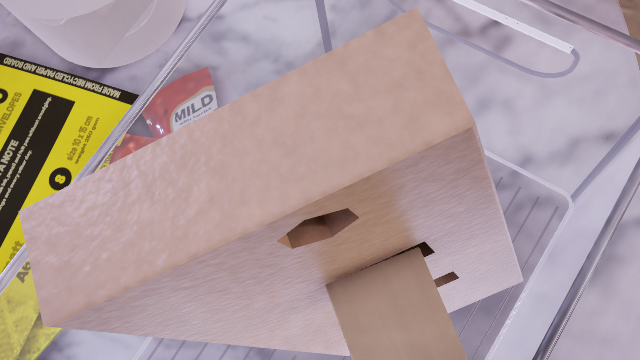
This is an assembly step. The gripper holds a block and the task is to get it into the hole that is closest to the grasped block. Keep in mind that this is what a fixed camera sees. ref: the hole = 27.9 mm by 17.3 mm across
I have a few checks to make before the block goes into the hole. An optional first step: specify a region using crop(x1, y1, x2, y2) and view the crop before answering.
crop(230, 140, 450, 360)
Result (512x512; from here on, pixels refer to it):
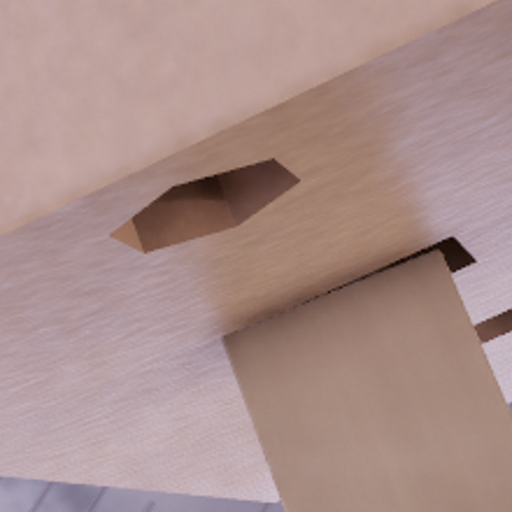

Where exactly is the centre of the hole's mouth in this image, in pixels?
[353, 299]

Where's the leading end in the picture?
[336, 305]

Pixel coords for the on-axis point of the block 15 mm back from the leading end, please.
[387, 434]

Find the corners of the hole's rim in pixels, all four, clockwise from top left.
[220, 339], [452, 235], [477, 261], [263, 356]

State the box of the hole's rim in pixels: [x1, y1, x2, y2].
[220, 235, 477, 356]

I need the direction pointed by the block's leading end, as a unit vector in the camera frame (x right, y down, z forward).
[-0.34, -0.87, 0.36]

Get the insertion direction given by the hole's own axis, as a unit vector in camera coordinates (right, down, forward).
[-0.35, -0.87, 0.36]

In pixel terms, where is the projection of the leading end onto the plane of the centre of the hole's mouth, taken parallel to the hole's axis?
[333, 298]

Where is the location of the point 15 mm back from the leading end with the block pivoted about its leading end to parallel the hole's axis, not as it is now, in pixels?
[388, 433]

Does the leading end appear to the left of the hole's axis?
yes

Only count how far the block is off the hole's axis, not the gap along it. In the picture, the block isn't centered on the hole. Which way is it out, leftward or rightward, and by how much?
Leftward, 2.0 mm

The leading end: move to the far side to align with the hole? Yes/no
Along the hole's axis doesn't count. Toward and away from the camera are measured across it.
yes

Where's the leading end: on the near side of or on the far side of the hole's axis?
near side

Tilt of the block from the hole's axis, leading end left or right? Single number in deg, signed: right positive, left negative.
0

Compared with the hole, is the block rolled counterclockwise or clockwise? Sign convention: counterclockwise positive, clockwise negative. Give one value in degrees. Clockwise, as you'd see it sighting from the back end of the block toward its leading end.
-8

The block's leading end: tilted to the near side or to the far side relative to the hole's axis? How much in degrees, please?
0°
